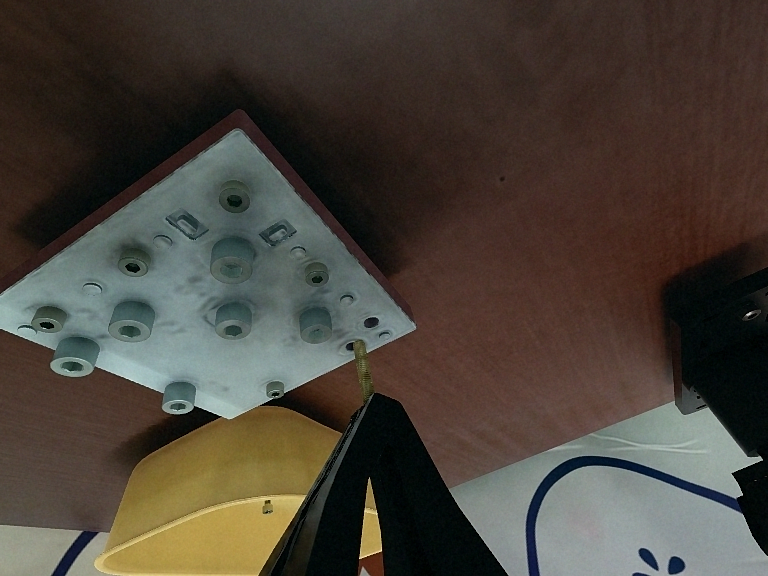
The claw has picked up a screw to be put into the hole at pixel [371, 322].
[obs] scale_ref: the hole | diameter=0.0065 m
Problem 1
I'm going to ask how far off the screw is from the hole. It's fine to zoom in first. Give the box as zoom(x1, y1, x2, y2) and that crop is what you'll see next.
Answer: zoom(270, 280, 400, 410)
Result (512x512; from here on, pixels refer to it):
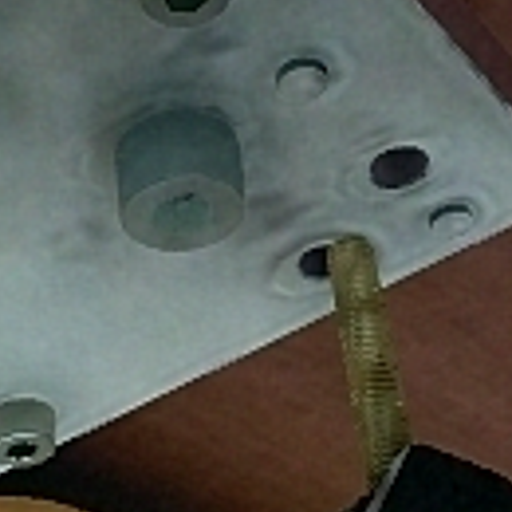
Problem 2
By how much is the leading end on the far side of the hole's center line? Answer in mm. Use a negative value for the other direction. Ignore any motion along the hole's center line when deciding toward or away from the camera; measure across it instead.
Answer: -2.7
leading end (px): (348, 242)
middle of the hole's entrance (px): (399, 167)
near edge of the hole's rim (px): (396, 149)
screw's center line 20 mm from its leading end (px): (381, 415)
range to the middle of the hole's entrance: 17.1 cm
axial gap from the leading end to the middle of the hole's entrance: 10.1 mm
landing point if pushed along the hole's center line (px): (333, 166)
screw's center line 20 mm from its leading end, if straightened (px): (381, 416)
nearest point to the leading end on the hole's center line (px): (416, 243)
